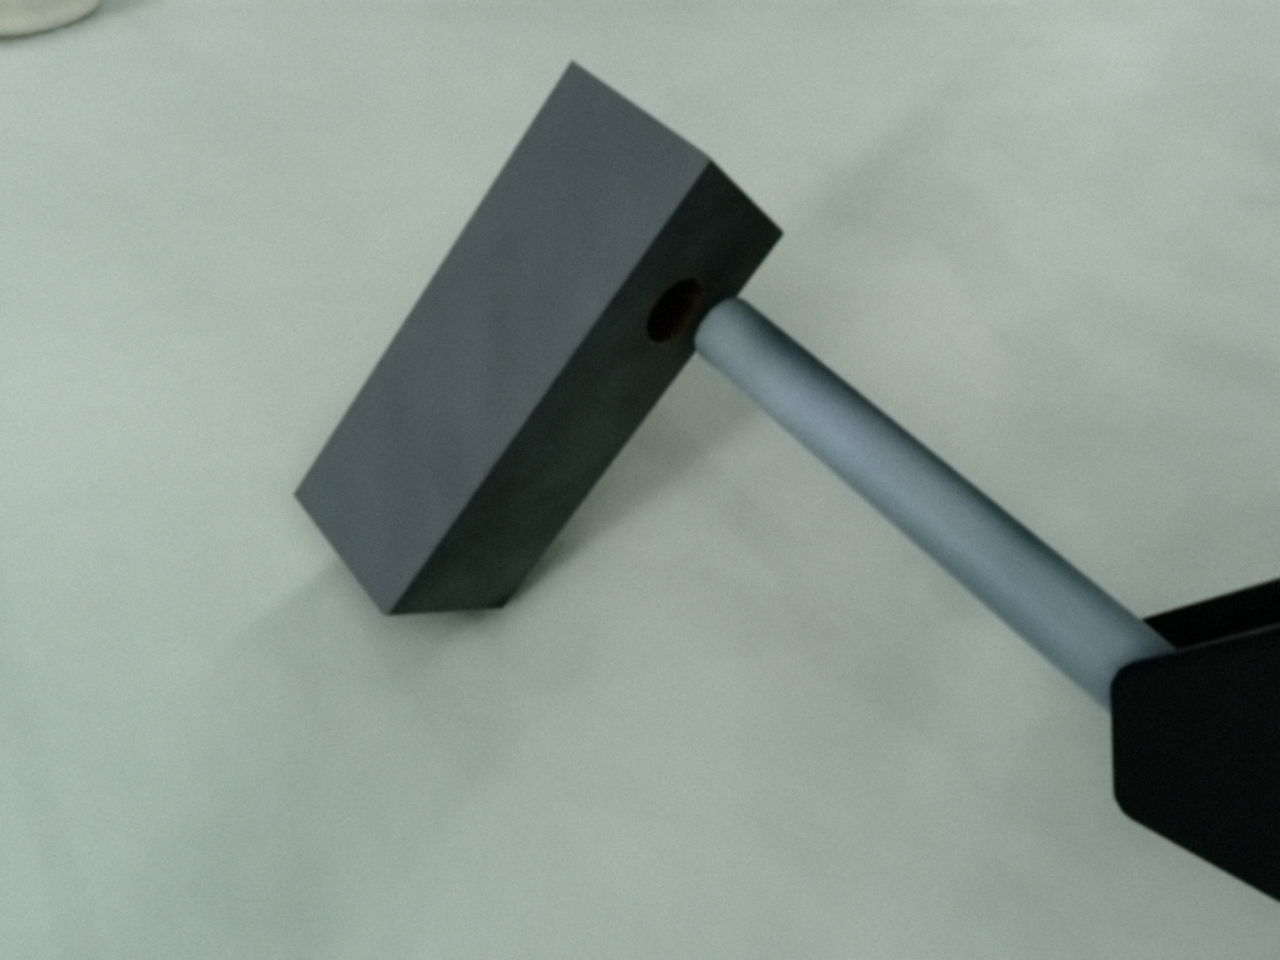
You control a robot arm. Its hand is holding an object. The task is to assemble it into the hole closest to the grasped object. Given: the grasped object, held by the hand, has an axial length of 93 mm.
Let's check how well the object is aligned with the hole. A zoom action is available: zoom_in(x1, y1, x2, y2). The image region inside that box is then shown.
zoom_in(610, 230, 940, 560)
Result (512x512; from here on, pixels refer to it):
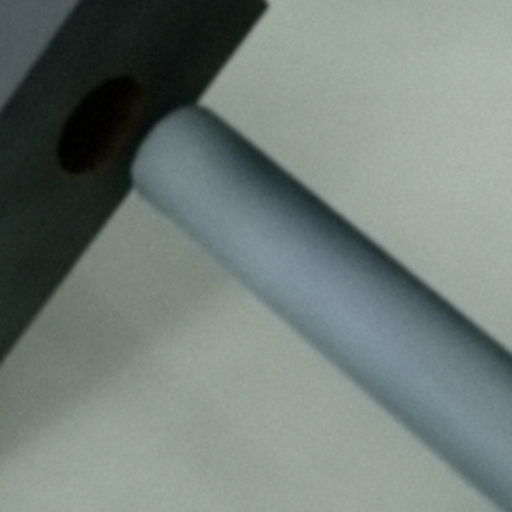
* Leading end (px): (166, 144)
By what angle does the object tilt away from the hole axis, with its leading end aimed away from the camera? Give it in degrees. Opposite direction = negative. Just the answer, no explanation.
+1
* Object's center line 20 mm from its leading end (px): (329, 282)
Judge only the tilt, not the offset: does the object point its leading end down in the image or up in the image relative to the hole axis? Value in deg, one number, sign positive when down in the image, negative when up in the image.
-1
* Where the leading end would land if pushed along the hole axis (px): (119, 106)
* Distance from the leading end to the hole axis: 2 mm
